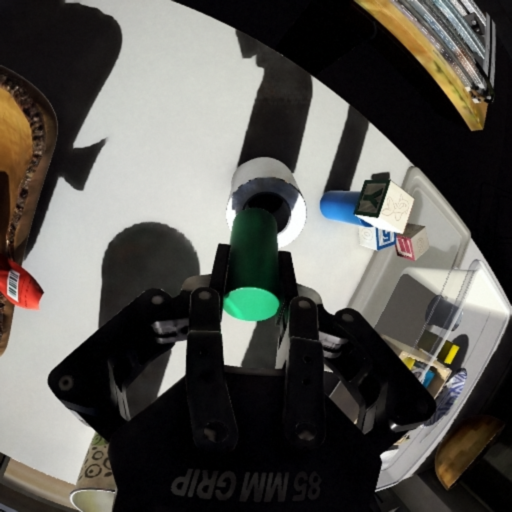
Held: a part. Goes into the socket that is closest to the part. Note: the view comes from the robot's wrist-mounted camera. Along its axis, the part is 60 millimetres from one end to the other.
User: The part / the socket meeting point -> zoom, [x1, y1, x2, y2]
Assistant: [160, 150, 340, 330]
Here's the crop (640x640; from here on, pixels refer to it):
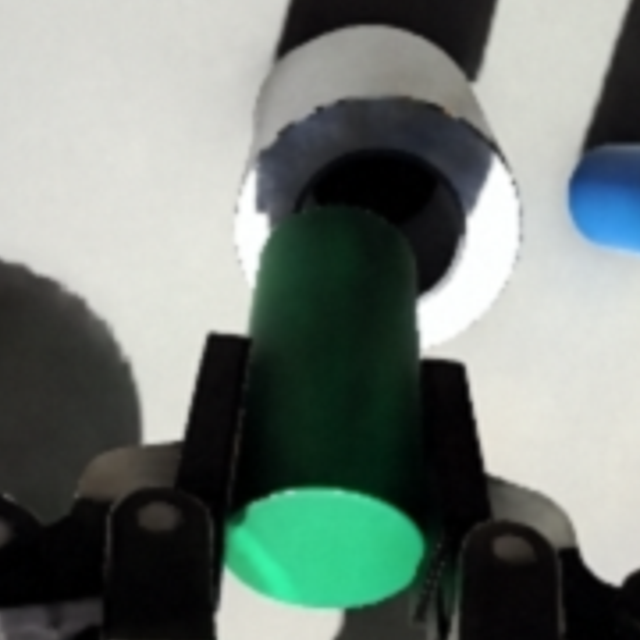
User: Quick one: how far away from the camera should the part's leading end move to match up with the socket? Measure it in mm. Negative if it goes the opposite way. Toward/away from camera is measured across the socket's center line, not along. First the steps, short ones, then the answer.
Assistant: Leading end at (336, 271), socket at (379, 234)
Gap along the axis ≈ 5.7 mm
Pushed straight in, it lands at (336, 257)
Its miss has a component of 20.9 px further from the camera
Scale that way ≈ 4.91 px/mm
Offset = 20.9 / 4.91 = 4.3 mm
Answer: -4.3
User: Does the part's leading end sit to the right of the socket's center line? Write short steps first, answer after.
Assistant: Leading end at (336, 271), socket at (379, 234)
Gap along the axis ≈ 5.7 mm
Pushed straight in, it lands at (336, 257)
Its miss has a component of 43.1 px to the left
Scale that way ≈ 5.45 px/mm
Offset = 43.1 / 5.45 = 7.9 mm
Answer: no
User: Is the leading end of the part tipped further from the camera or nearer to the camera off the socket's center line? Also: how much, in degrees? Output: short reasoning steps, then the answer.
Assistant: If it were straight, the part would be seen about 27° from end-on
It's seen about 38° from end-on
Its back end leans 38 - 27 = 11° further from the camera, so its leading end points nearer to the camera
Answer: nearer, 11°
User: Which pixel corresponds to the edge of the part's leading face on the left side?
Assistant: (255, 272)
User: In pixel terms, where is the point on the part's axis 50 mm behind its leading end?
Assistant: (323, 490)
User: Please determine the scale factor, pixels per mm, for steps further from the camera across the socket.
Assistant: 5.0
